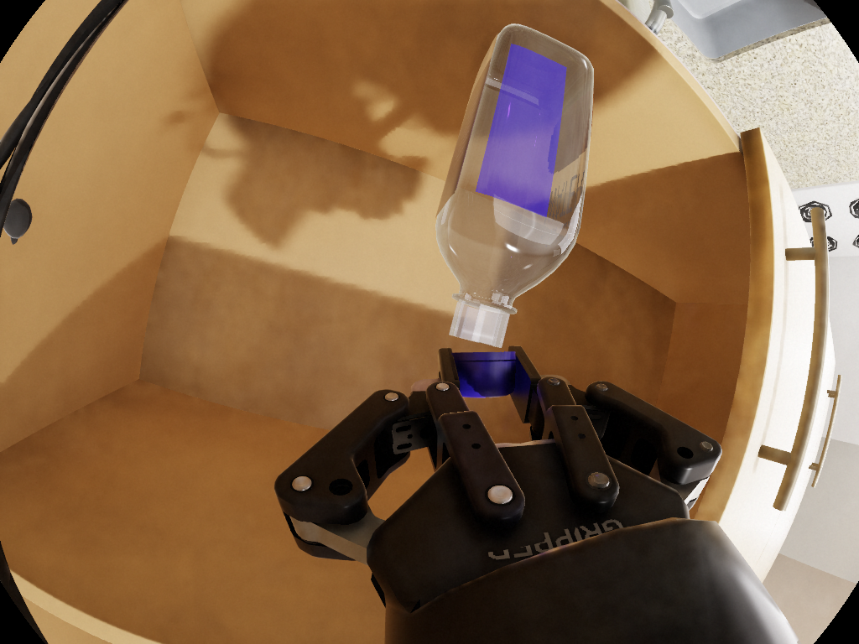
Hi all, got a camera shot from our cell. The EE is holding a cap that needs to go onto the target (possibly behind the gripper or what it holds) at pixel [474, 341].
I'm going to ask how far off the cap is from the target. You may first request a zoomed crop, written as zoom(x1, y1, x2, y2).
zoom(430, 320, 560, 450)
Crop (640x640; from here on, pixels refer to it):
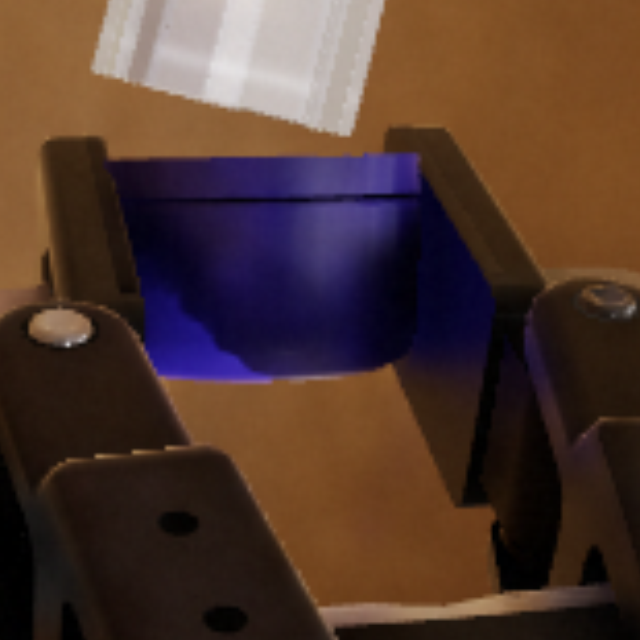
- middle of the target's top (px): (219, 103)
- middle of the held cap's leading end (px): (258, 157)
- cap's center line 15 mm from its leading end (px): (259, 314)
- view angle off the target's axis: 89°
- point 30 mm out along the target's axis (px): (139, 405)
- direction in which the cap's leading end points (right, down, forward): [-0.01, -1.00, 0.09]
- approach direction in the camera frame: [0.25, -0.97, 0.04]
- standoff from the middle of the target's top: 4.0 mm
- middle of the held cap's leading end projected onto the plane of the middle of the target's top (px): (268, 116)
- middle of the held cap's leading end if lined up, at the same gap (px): (208, 144)
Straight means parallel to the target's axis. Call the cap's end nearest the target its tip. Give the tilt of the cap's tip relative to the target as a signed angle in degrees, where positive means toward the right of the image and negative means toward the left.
-15°
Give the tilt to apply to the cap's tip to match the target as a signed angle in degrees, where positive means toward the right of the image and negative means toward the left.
+15°
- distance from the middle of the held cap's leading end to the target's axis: 4.9 mm
